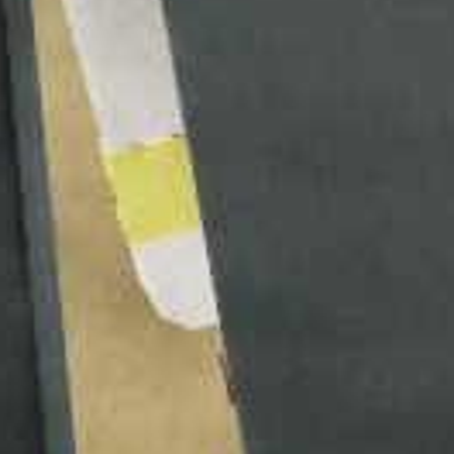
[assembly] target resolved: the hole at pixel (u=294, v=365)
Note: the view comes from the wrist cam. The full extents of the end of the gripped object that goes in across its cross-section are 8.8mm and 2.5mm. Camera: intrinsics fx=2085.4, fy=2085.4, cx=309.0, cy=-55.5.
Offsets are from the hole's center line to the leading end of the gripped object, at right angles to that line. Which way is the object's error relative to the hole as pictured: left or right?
Left
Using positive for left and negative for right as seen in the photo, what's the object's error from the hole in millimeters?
+5 mm
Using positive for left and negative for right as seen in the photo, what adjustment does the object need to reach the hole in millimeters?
-5 mm
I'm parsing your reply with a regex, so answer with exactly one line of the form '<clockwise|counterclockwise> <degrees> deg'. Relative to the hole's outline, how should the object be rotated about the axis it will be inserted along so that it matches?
clockwise 6 deg
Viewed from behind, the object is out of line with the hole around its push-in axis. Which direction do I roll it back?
Clockwise
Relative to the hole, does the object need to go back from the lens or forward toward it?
Forward toward the lens, 5 mm.
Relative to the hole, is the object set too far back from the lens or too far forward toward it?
Too far back from the lens, 5 mm.
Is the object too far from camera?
Yes
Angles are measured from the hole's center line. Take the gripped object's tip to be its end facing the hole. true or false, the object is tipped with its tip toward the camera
true
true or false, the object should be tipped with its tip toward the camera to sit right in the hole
false
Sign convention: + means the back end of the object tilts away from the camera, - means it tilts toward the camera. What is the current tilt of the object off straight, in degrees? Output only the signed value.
+3
